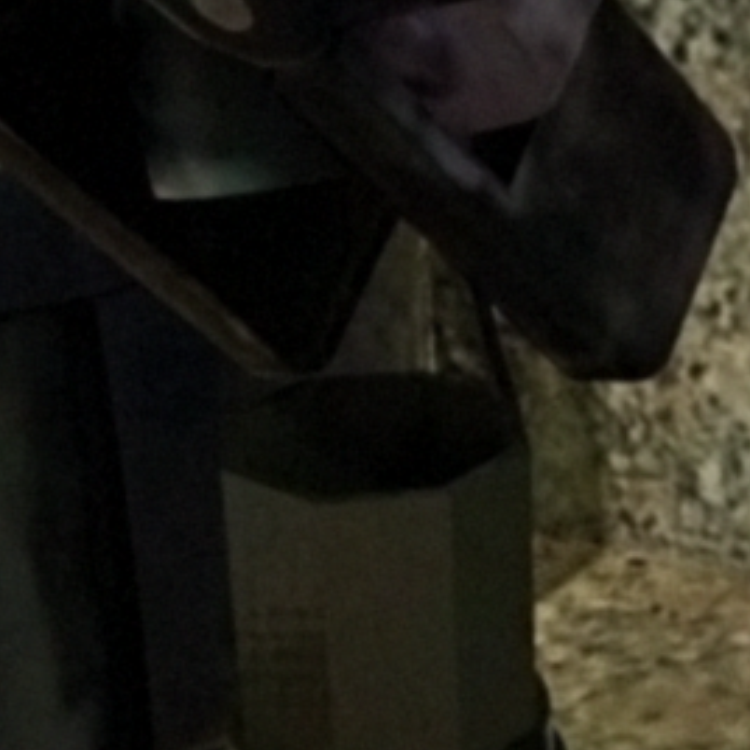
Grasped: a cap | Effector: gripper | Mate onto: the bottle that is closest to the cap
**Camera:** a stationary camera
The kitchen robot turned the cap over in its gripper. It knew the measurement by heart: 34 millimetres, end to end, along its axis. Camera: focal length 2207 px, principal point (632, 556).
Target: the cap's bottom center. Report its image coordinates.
(360, 151)
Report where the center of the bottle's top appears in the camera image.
(374, 433)
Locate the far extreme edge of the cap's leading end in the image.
(365, 131)
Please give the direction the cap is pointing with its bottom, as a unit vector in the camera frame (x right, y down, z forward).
[0.18, 0.94, 0.30]
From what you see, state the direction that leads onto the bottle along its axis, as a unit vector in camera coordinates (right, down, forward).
[-0.01, 0.88, 0.47]
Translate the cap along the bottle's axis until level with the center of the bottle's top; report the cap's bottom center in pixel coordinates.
(375, 432)
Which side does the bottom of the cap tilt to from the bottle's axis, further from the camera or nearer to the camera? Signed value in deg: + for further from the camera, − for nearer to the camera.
-12.1
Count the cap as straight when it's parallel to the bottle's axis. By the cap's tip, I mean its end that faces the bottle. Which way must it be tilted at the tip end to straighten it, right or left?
left
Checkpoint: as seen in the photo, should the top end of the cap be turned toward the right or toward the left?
right
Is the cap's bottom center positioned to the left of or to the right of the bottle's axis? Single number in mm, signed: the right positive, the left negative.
0.0
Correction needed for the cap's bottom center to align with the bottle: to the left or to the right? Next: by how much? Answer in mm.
0.0 mm
